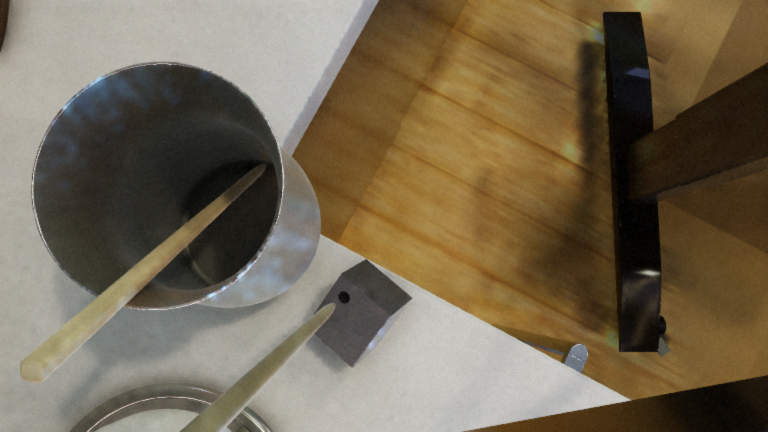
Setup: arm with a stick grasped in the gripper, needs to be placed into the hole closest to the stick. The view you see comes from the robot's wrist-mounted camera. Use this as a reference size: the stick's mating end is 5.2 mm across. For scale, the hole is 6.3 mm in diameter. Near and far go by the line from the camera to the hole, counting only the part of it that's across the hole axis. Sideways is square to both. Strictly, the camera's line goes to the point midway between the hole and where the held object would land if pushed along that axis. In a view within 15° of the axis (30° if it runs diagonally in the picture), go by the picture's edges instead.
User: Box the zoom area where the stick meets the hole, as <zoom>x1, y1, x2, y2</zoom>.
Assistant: <zoom>280, 260, 380, 360</zoom>
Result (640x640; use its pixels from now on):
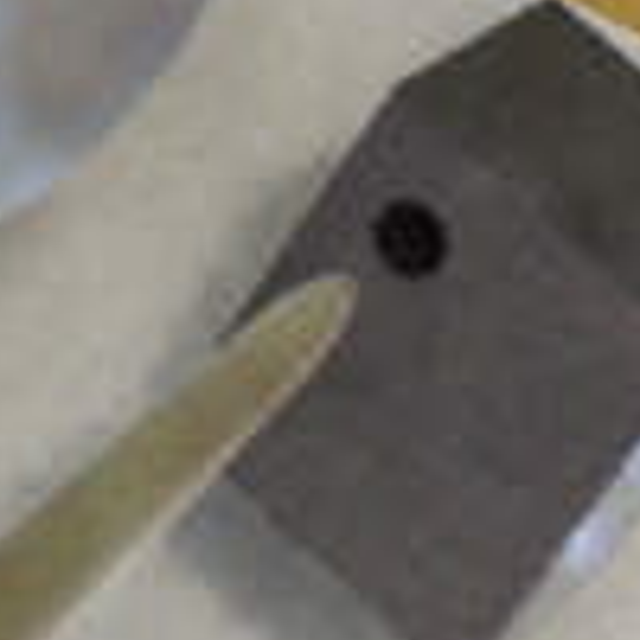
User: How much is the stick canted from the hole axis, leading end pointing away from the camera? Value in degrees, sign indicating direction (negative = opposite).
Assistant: 20
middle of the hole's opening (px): (410, 239)
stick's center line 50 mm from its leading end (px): (204, 421)
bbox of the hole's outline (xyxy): [373, 200, 447, 279]
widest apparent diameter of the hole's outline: 83 px
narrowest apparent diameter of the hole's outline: 69 px
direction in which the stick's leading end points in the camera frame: [0.09, -0.03, 1.00]
